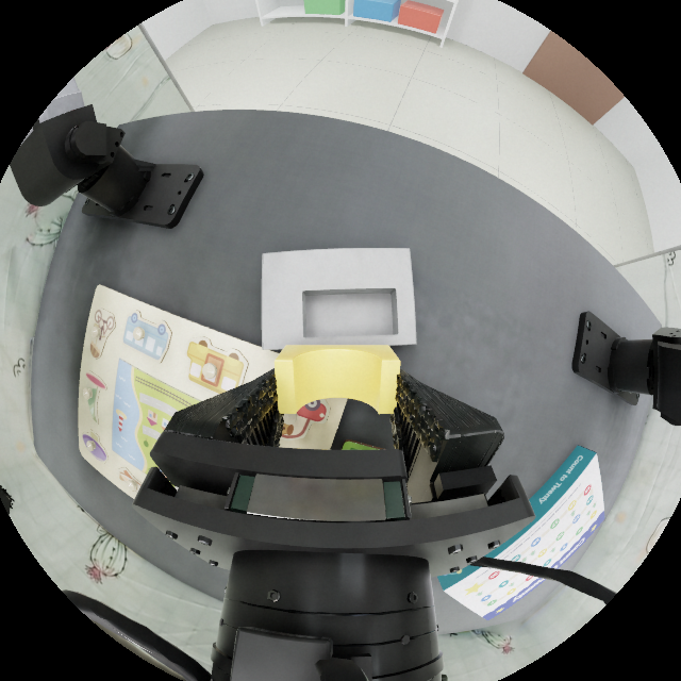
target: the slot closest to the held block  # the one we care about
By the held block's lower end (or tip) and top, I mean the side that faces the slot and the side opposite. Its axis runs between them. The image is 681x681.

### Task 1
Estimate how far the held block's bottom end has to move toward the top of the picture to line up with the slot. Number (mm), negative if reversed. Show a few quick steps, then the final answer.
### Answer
Lower end at [337, 368], slot at [350, 312]
Gap along the axis ≈ 10.2 mm
Pushed straight in, it lands at [337, 367]
Its miss has a component of 55.4 px toward the bottom of the picture
Scale that way ≈ 1.65 px/mm
Offset = 55.4 / 1.65 = 33.6 mm
Answer: 33.6

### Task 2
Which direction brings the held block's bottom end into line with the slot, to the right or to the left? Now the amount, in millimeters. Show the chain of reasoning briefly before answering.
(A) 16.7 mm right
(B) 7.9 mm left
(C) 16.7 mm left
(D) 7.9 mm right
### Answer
Lower end at [337, 368], slot at [350, 312]
Gap along the axis ≈ 10.2 mm
Pushed straight in, it lands at [337, 367]
Its miss has a component of 13.0 px to the left
Scale that way ≈ 1.65 px/mm
Offset = 13.0 / 1.65 = 7.9 mm
Answer: D

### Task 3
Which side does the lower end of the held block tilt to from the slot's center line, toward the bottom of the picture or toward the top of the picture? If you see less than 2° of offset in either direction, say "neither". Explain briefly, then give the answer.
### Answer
Lower end at [337, 368]
20 mm back along its center line: [337, 382]
If it were straight, that would be at [337, 372]
The difference has a component of 10.1 px toward the bottom of the picture
At about 2.01 px/mm, that's 10.1 / 2.01 = 5.0 mm
Its top leans asin(5.0 / 20) = 14° that way, so its lower end points toward the top of the picture
Answer: Up

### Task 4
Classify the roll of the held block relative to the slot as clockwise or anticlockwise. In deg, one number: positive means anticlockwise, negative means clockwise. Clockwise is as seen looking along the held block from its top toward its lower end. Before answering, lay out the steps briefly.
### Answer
Across its lower end, its midline runs from [286, 368] to [387, 368]
Matched to the slot, that would run from [287, 370] to [387, 366]
So it's rolled about 2° clockwise
Answer: -2
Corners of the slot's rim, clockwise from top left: [302, 290], [396, 288], [398, 334], [303, 337]
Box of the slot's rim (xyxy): [302, 288, 398, 337]
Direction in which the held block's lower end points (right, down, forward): [-0.01, -0.23, 0.97]
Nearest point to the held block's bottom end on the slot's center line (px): [351, 310]
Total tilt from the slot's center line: 15°
